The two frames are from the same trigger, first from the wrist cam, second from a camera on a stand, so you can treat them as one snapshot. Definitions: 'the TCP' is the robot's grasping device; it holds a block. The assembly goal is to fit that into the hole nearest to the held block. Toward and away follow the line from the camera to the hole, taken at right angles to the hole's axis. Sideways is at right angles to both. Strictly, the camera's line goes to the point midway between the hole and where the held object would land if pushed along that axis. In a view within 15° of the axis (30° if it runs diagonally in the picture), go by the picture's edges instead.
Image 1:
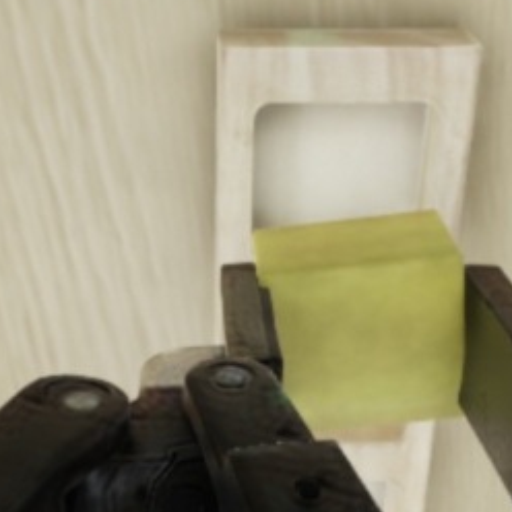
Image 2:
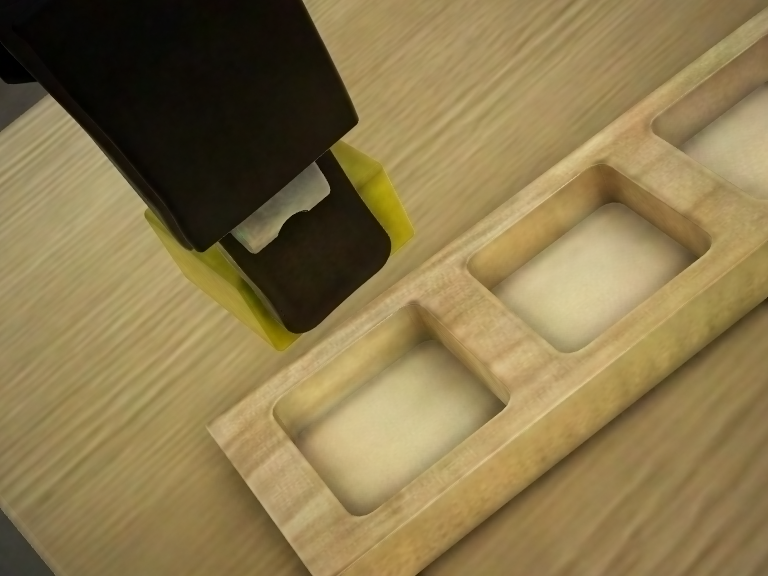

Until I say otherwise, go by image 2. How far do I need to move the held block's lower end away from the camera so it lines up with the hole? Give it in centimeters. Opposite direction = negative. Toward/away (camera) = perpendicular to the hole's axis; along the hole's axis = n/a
0.7
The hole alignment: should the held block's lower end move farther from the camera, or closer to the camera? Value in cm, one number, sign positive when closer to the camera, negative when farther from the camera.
-0.7
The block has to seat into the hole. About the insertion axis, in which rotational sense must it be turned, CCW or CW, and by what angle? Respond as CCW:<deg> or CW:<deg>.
CW:8
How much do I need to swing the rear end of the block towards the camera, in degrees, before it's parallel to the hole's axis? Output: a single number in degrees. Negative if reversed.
-1
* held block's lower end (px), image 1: [349, 295]
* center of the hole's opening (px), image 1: [342, 186]
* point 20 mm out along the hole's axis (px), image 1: [359, 227]
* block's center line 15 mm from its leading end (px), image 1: [363, 343]
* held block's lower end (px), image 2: [298, 257]
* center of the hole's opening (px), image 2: [387, 403]
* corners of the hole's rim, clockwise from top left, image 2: [265, 407], [414, 297], [520, 399], [356, 523]
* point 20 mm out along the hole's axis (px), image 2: [349, 339]
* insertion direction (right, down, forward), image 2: [0.36, 0.66, 0.66]
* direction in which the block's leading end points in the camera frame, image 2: [0.35, 0.65, 0.68]
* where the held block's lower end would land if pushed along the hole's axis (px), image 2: [400, 427]
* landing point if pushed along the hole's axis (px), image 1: [308, 181]
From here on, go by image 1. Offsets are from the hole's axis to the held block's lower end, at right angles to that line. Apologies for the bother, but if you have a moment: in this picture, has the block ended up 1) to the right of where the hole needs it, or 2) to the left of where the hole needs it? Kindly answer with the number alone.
2
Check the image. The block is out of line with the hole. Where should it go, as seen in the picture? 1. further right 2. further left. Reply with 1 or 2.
1
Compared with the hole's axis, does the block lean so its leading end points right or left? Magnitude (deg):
right, 1 degree
